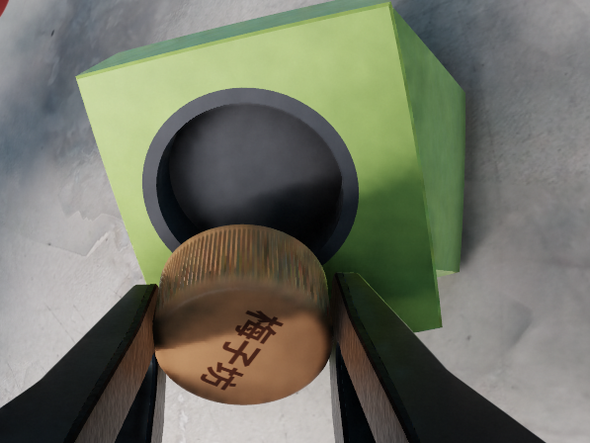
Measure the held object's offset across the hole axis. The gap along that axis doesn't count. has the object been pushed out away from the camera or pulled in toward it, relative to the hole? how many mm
pushed out away from the camera, 17 mm

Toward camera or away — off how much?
17 mm away from the camera.

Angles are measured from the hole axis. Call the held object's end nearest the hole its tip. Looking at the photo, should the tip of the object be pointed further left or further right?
It should be pointed further right.

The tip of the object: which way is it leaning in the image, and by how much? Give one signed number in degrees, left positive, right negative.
8°

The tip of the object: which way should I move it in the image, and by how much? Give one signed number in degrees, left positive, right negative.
-8°

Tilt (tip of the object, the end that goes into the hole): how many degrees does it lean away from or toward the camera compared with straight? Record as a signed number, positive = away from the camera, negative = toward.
-4°
